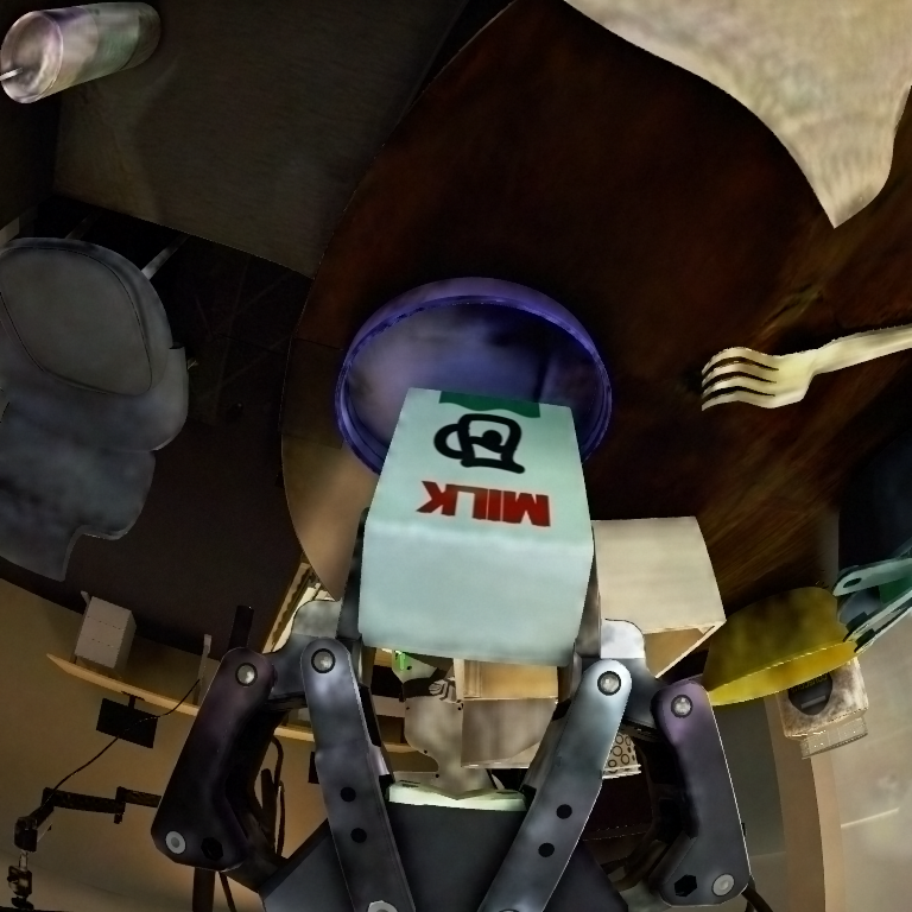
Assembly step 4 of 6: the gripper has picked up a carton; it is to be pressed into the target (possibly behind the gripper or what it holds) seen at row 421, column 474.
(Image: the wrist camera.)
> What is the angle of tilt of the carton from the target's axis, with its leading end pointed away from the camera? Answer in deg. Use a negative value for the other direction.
7.8
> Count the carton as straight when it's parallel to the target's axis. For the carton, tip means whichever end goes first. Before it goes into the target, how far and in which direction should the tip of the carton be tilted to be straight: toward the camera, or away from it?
7.8° toward the camera
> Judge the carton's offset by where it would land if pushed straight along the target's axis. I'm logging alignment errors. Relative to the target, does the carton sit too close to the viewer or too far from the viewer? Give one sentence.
It sits too far from the viewer.
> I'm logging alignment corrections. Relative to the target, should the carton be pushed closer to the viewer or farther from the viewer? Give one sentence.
It should be pushed closer to the viewer.
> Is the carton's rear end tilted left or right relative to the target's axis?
left
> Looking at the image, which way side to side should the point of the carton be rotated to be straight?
Left
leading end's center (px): (483, 456)
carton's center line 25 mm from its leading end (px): (479, 511)
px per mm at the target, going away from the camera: 2.1
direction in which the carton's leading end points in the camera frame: [0.08, -0.65, 0.75]
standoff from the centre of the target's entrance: 8.7 mm
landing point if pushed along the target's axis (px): (482, 437)
